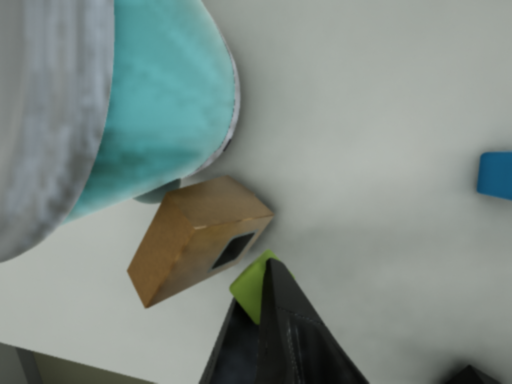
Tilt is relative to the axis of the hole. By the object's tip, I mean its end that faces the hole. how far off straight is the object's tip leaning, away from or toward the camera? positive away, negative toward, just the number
-14°
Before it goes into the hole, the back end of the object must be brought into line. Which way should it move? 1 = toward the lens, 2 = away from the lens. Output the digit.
1
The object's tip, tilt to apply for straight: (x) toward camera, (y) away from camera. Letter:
y
